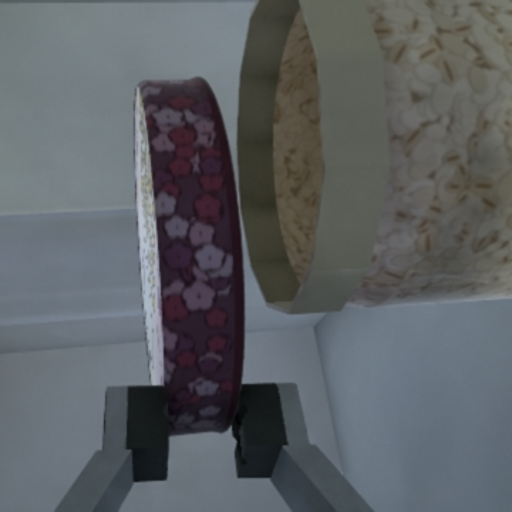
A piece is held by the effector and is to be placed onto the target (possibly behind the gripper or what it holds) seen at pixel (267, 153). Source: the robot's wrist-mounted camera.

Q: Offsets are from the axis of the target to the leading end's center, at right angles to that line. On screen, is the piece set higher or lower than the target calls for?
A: lower
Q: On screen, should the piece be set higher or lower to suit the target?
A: higher
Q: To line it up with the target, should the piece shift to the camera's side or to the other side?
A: the camera's side
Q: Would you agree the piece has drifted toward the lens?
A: No
